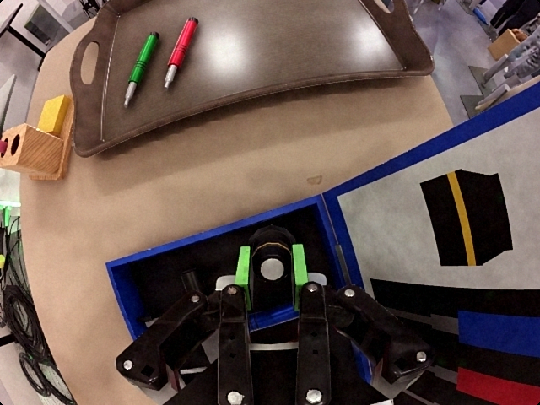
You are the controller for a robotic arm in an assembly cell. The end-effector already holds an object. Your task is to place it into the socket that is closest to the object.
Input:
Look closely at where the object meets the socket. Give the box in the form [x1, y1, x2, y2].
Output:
[220, 200, 320, 300]
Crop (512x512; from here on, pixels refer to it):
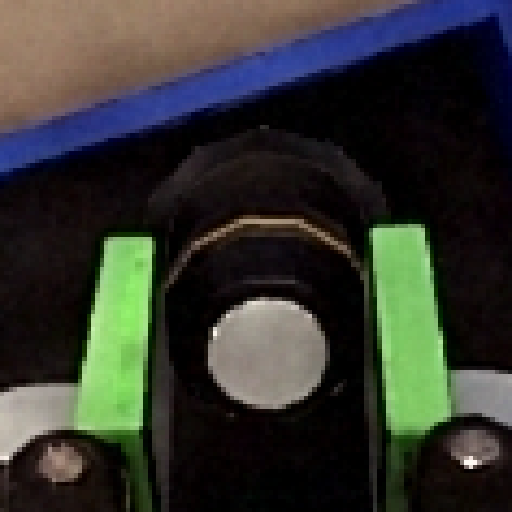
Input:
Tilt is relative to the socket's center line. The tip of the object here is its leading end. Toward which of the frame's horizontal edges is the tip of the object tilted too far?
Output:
Toward the top edge
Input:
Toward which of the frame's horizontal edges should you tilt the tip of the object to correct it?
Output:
Toward the bottom edge
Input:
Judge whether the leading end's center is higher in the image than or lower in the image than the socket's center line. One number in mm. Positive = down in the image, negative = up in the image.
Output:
4
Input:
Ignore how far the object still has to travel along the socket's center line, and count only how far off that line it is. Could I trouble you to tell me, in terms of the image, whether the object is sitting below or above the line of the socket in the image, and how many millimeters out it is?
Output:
Below, 4 mm
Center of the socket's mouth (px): [268, 257]
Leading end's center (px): [268, 289]
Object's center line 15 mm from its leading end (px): [268, 327]
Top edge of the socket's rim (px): [268, 151]
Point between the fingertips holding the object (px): [266, 294]
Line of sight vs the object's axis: 20 degrees
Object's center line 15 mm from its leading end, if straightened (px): [266, 304]
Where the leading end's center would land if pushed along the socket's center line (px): [268, 286]
